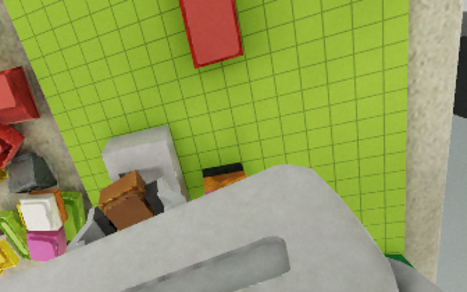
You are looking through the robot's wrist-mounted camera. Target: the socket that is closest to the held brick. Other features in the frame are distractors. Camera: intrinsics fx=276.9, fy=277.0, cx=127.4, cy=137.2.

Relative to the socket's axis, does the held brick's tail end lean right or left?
right

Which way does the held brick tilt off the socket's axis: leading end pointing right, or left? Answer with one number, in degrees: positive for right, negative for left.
-11

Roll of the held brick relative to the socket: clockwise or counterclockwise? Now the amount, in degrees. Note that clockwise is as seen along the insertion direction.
16° counterclockwise

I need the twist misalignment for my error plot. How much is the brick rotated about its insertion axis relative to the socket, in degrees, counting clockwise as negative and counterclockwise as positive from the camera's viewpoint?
16°

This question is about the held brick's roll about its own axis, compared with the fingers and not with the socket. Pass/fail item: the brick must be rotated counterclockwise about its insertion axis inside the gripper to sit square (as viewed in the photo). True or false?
False

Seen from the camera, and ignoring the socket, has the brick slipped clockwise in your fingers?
No

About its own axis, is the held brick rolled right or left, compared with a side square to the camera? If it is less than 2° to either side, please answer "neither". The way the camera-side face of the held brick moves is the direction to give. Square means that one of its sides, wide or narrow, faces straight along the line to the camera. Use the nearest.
left

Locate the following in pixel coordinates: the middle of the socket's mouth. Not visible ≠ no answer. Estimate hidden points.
(144, 188)

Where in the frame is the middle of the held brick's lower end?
(129, 194)

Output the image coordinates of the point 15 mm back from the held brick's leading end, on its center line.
(130, 207)

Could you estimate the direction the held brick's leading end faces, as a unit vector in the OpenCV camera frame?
[-0.01, -0.41, 0.91]

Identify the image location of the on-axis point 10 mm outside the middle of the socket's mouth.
(143, 195)

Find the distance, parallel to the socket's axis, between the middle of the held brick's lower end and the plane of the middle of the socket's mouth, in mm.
14 mm

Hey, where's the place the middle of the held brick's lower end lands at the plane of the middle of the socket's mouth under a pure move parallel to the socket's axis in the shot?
(132, 184)

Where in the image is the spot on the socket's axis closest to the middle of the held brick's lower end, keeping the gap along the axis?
(142, 198)

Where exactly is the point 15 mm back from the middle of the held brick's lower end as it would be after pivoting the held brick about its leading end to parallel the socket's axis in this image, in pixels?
(125, 207)
